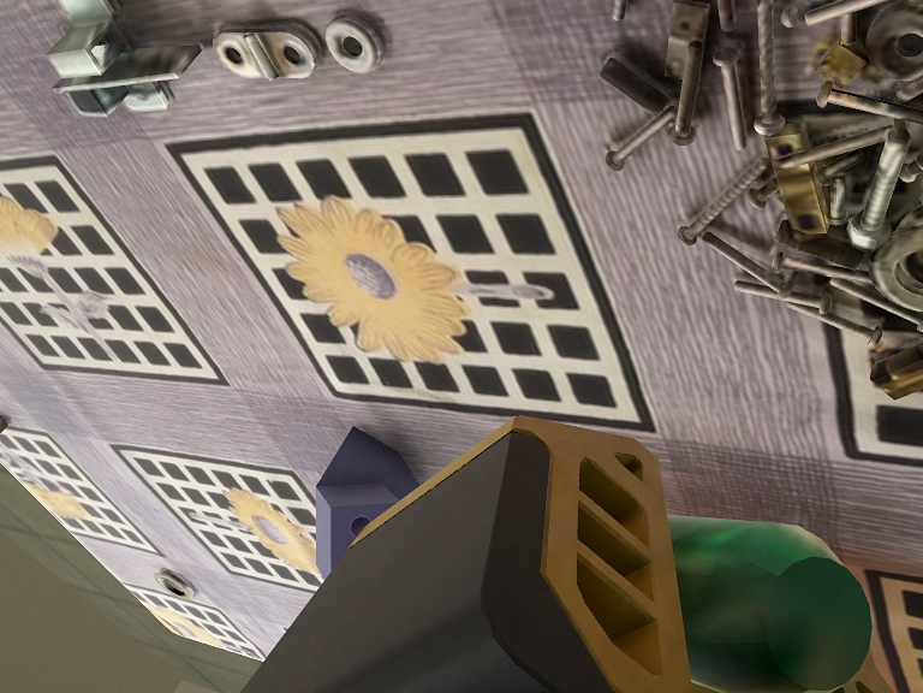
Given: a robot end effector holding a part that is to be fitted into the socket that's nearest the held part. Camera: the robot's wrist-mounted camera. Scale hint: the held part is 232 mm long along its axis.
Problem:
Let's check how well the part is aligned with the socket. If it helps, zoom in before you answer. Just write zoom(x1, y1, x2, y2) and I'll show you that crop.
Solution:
zoom(310, 440, 440, 570)
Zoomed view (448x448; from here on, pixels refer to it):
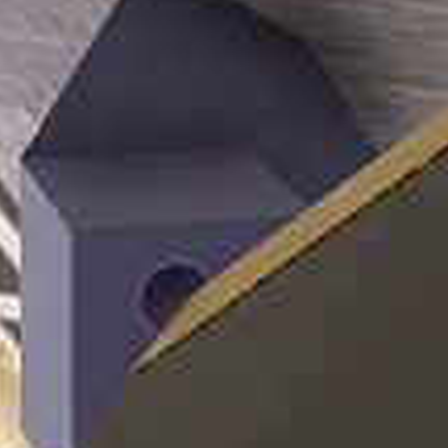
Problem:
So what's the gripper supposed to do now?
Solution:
Tilt the part's back end 3° left and 11° toward the bottom of the picture, pivoting on its leading end. Shift the part 1 mm right and 4 mm toward the bottom of the picture. Then push it straight in.
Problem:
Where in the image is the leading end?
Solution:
[198, 303]
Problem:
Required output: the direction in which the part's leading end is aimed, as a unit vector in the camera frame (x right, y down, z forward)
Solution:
[-0.33, 0.13, 0.94]
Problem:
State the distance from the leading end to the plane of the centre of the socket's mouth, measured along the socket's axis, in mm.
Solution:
17
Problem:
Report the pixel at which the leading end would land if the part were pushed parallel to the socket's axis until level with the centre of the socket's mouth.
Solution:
[166, 262]
